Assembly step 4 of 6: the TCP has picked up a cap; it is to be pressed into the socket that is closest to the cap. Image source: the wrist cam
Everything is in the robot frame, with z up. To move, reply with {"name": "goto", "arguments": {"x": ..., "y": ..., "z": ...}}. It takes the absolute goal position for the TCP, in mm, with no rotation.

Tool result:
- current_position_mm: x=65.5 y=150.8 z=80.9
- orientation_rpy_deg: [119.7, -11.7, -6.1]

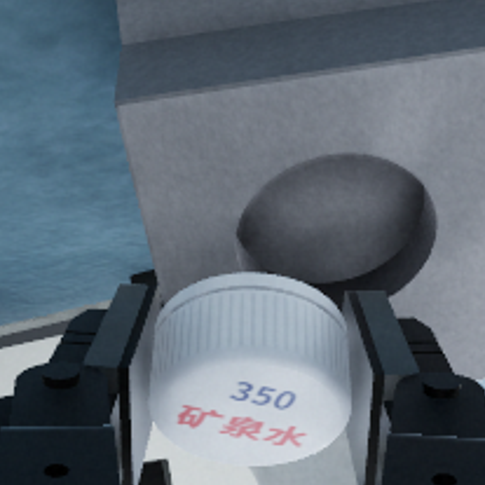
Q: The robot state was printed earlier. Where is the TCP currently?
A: x=65.5 y=150.8 z=80.9
